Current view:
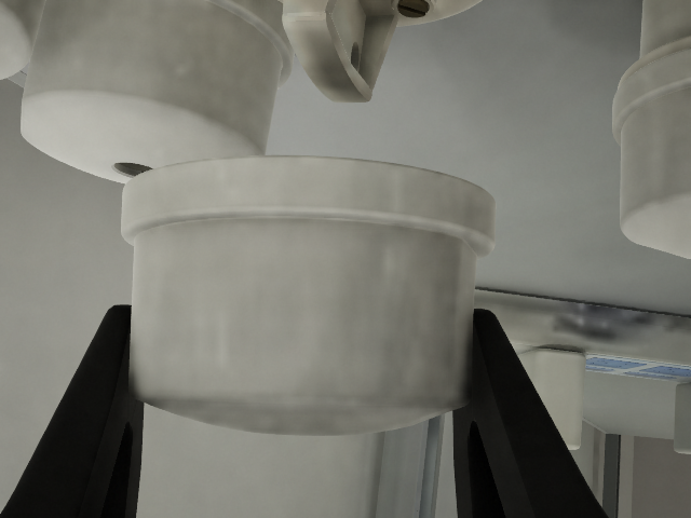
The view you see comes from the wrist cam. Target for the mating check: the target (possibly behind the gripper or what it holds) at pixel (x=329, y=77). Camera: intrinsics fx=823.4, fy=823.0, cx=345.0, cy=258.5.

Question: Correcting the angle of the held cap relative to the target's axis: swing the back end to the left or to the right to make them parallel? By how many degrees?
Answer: 5.5 degrees left
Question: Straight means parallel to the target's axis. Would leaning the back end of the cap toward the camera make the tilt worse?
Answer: No
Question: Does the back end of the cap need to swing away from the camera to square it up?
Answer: No
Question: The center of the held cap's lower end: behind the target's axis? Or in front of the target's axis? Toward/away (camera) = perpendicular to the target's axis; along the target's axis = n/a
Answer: Behind
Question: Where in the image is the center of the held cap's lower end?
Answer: (311,204)
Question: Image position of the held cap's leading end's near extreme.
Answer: (319,154)
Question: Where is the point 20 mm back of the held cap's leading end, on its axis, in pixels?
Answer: (305,348)
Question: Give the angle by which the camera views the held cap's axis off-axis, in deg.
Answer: 77.6
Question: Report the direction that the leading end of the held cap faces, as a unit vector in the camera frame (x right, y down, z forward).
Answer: [0.03, -0.99, 0.15]
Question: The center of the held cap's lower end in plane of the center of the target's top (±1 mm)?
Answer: No
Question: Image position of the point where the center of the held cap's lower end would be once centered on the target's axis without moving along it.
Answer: (313,191)
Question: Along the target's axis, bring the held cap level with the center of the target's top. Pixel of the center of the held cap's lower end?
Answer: (325,95)
